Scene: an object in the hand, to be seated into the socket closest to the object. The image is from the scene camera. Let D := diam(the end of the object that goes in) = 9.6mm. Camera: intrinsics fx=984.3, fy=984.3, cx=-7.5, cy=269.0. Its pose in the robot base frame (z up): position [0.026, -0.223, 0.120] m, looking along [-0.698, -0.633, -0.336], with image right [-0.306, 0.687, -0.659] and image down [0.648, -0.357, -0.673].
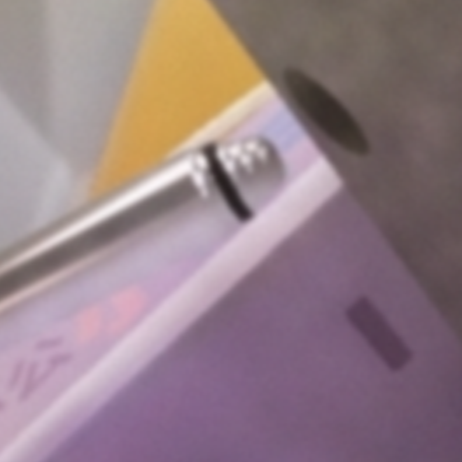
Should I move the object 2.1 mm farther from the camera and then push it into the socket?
Not yet. That move goes the wrong way. Tilt the object's tail end 15° down in the image and 15° closer to the camera, pivoting on its leading end. Shift the object 2.1 mm closer to the camera. Then slide it straight in.
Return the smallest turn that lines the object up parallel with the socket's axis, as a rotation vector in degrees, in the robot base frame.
[5, 4, 20]
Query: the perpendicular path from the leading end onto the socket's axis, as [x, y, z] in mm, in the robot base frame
[1.5, 1.2, 0.9]
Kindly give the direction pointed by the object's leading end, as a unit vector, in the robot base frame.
[-0.30, 0.95, -0.12]
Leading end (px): [278, 154]
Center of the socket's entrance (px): [325, 112]
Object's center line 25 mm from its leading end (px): [56, 273]
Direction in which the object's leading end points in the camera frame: [0.82, -0.45, -0.35]
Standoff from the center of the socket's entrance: 5.3 mm
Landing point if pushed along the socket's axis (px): [320, 116]
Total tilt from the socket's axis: 21°
